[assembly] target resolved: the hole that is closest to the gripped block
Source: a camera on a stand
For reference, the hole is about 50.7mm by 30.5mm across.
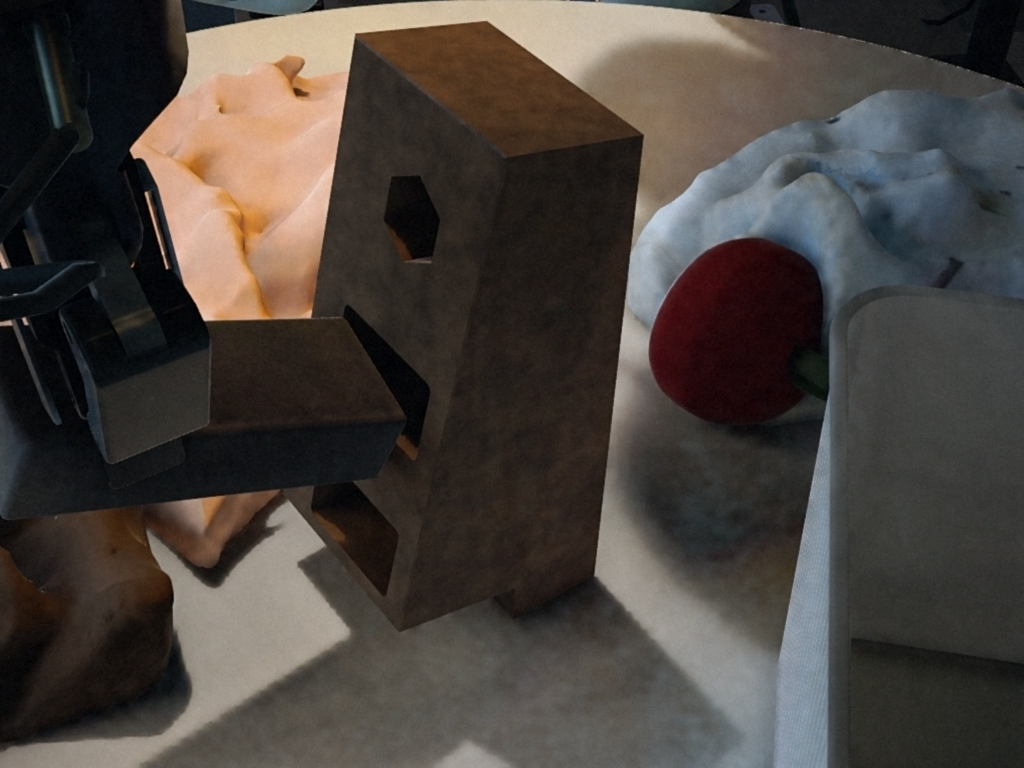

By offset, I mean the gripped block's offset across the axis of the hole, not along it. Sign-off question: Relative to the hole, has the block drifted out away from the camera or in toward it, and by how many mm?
Out away from the camera, 6.8 mm
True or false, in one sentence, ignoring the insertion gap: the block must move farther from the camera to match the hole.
False, it must not move farther from the camera.
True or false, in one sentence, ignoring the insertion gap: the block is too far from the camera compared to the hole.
True, it is too far from the camera.
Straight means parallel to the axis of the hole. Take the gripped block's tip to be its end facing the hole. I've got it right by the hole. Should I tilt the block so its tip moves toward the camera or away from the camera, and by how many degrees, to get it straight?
Tip toward the camera, 4°
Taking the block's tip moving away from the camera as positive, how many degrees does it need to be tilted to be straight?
-4°
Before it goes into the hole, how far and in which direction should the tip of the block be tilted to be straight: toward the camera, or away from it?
4° toward the camera
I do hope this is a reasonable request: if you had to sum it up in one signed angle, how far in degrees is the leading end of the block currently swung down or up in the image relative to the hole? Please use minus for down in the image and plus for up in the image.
-9°
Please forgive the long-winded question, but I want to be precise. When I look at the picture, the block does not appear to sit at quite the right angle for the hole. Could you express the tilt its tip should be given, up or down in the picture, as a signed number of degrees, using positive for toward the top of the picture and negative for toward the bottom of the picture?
+9°
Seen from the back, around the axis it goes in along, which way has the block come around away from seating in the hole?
Clockwise
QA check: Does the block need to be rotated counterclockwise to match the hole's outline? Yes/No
Yes
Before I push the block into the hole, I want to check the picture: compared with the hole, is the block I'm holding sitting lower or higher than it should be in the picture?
lower
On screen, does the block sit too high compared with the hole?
No
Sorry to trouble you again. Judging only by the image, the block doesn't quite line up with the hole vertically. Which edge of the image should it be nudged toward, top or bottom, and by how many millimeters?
Top, 3.6 mm
